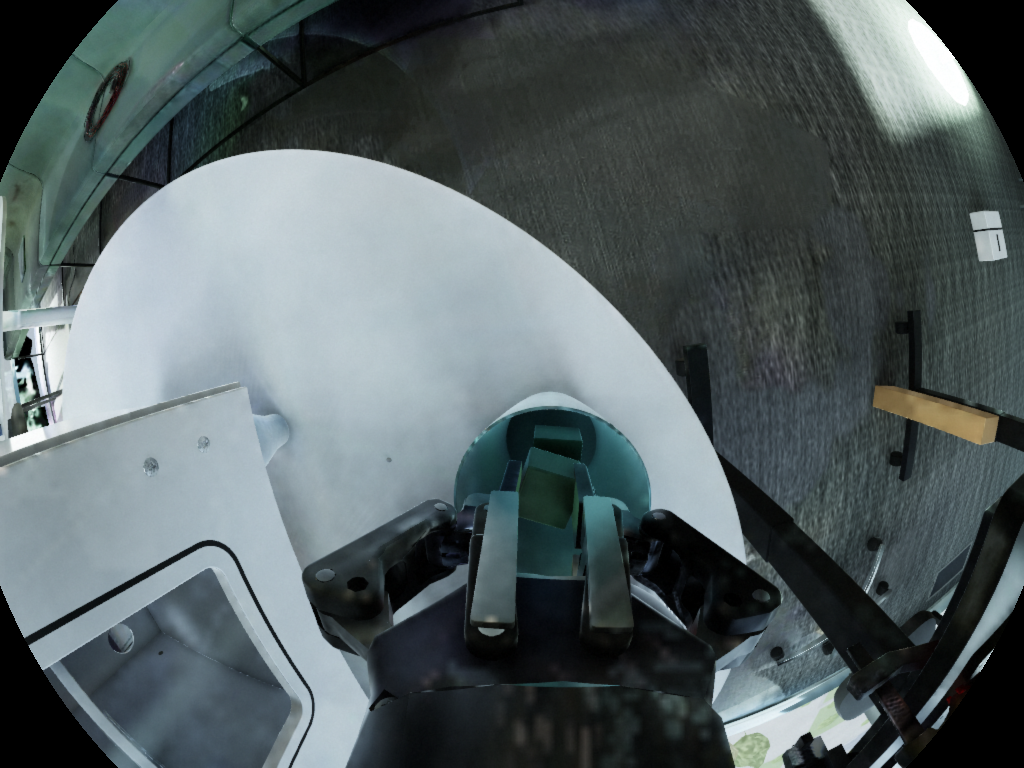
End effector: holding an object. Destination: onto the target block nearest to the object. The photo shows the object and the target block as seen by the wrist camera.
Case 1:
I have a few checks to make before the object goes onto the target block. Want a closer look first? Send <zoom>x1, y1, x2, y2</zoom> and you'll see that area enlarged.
<zoom>470, 400, 600, 530</zoom>
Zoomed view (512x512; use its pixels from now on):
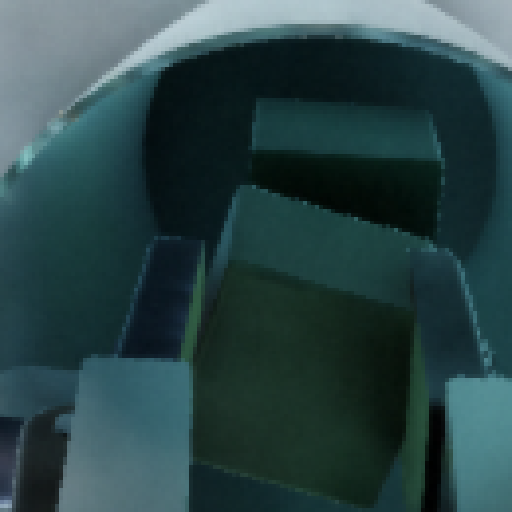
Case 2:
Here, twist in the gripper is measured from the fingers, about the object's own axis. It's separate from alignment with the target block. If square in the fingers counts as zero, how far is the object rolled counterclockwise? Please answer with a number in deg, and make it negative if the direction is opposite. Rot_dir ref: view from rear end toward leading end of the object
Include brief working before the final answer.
Across its leading end, its midline runs from [208, 269] to [400, 327]
Square in the fingers, that would run from [204, 292] to [406, 305]
So it's rolled about 14° clockwise
So: -14
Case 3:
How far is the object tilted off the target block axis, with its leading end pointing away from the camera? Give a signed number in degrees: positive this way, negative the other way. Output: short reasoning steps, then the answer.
If it were straight, the object would be seen about 24° from end-on
It's seen about 24° from end-on
Its rear end leans 24 - 24 = 0°
So: 0
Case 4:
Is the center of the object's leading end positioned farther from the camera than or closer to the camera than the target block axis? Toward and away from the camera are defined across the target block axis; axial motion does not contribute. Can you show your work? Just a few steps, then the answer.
Leading end at [305, 299], target block at [340, 247]
Gap along the axis ≈ 10.9 mm
Pushed straight on, it lands at [305, 266]
Its miss has a component of 17.4 px farther from the camera
Scale that way ≈ 7.0 px/mm
Offset = 17.4 / 7.0 = 2.5 mm
So: Farther
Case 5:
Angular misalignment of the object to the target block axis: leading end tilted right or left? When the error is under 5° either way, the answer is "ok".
ok
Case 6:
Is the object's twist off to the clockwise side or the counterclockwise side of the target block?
clockwise
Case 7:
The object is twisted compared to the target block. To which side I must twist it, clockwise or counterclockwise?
Counterclockwise
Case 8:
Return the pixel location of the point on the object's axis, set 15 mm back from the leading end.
[304, 352]
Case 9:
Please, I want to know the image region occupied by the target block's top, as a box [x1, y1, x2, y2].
[236, 148, 447, 341]
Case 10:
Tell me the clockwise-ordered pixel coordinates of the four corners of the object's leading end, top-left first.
[239, 179], [435, 239], [366, 411], [178, 355]
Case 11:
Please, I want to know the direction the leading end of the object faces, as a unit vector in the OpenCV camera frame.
[0.09, -0.18, 0.98]
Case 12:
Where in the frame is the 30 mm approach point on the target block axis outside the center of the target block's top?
[345, 345]
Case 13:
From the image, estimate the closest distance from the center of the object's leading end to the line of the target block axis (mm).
5.2
